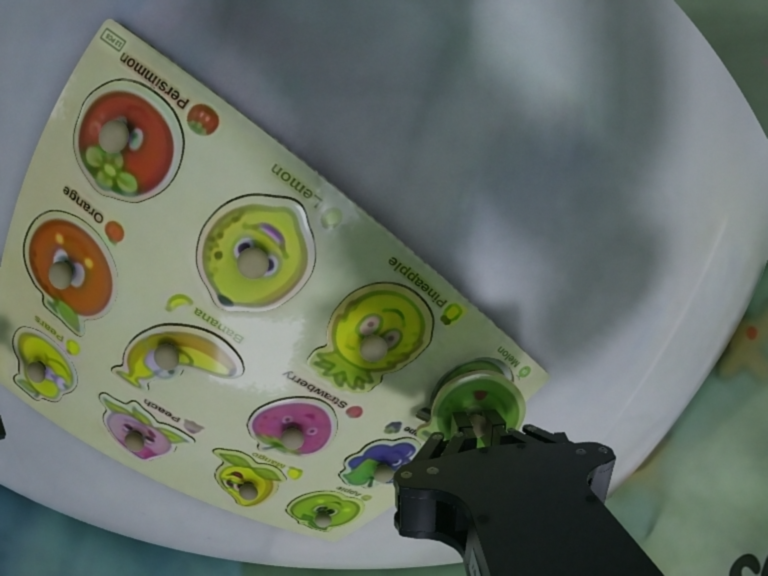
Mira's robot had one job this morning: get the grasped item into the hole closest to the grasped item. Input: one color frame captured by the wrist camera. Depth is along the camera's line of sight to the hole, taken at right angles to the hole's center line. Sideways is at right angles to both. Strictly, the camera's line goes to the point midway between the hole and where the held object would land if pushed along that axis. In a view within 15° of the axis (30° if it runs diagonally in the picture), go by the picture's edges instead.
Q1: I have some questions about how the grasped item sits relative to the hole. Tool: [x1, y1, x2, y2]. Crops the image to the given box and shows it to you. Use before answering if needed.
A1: [380, 300, 570, 490]
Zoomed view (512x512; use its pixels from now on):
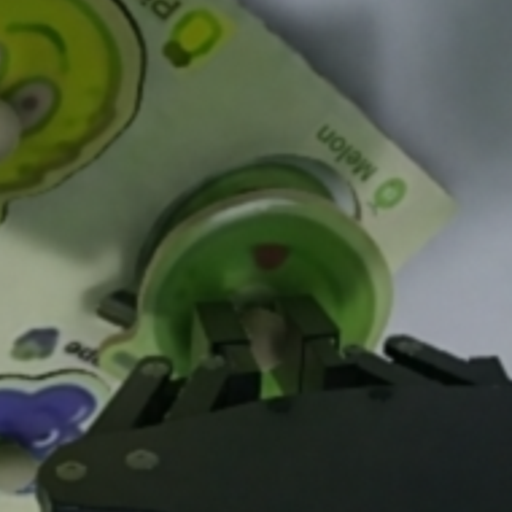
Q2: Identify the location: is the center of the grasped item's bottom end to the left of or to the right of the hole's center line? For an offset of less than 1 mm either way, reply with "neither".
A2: Left
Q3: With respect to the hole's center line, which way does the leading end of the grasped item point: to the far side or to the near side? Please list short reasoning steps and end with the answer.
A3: If it were straight, the grasped item would be seen about 53° from end-on
It's seen about 37° from end-on
Its rear end leans 53 - 37 = 16° to the near side, so its leading end points to the far side
=> Far side
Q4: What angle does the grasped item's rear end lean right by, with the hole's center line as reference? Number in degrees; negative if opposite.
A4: -4
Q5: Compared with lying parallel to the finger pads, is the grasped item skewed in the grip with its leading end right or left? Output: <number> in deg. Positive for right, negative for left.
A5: 0
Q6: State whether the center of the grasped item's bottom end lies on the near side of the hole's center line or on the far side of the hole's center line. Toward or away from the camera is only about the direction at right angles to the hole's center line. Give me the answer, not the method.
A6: Near side
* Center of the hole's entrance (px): [232, 273]
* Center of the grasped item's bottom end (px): [244, 326]
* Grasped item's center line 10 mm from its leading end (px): [254, 354]
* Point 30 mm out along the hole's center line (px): [285, 372]
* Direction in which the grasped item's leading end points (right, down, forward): [0.01, -0.23, 0.97]
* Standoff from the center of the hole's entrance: 17.3 mm
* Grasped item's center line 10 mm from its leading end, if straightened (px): [262, 361]
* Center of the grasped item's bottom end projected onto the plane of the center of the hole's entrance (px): [215, 271]
